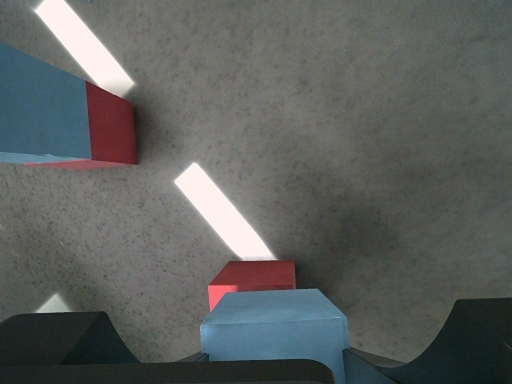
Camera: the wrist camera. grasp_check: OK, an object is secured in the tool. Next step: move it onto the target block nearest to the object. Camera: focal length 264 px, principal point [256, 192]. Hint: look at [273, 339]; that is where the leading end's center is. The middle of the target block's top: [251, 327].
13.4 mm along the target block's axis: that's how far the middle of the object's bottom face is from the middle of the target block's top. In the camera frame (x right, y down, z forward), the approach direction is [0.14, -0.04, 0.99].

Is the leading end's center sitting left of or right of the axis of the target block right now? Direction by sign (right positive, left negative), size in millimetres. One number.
15.4

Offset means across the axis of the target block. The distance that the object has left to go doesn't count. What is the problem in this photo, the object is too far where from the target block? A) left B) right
B

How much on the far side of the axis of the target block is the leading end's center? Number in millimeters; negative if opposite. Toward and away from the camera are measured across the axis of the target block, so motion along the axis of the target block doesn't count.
-4.3

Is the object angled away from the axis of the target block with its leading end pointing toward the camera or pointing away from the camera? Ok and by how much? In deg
away, 12°

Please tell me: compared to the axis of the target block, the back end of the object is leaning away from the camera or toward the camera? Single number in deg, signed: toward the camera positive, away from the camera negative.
12

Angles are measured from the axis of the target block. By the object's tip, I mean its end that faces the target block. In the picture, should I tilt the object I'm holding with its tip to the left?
No

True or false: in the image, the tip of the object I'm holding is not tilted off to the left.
False
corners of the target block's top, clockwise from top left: [207, 285], [292, 284], [297, 371], [213, 368]
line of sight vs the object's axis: 20°
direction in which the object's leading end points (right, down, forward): [0.03, 0.16, 0.99]
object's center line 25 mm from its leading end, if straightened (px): [269, 366]
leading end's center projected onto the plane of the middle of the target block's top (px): [274, 328]
